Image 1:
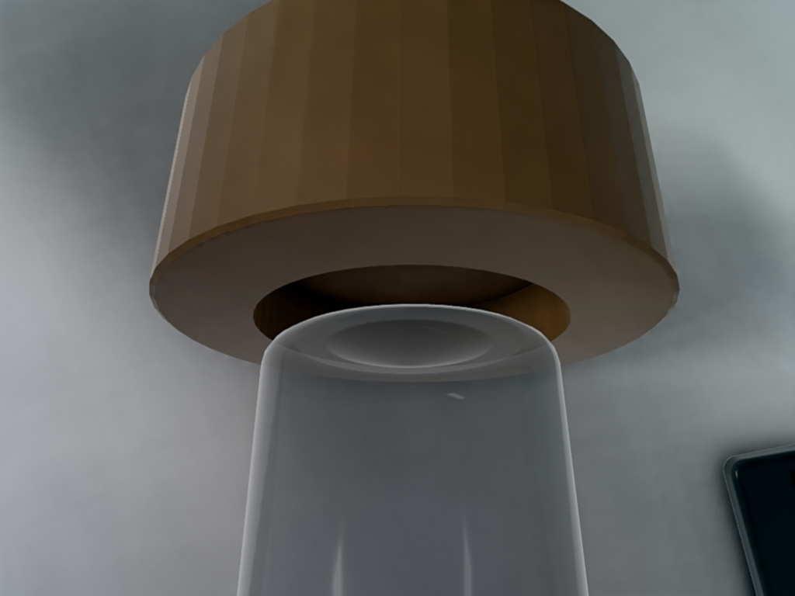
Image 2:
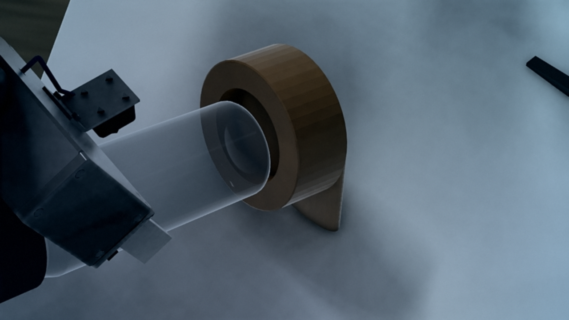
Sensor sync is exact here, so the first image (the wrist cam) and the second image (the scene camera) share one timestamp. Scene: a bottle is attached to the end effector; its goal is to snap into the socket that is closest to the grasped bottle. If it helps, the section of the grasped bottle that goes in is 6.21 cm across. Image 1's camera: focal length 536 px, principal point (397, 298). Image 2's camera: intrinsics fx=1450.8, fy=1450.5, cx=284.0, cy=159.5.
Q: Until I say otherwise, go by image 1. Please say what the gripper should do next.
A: Shift the bottle 8.0 mm towards the camera. Then guide it straight in.
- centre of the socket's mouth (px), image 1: (410, 329)
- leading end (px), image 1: (409, 346)
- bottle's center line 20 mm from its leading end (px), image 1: (410, 441)
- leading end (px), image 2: (242, 145)
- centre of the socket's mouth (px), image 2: (247, 136)
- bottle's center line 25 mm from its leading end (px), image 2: (211, 158)
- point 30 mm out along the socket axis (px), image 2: (209, 150)
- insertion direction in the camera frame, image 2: [0.76, -0.30, 0.57]
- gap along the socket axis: 1.3 mm
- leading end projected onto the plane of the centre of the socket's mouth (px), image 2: (244, 145)
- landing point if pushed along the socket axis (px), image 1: (409, 341)

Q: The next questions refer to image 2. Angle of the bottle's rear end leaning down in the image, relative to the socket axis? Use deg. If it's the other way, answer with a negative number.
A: 0
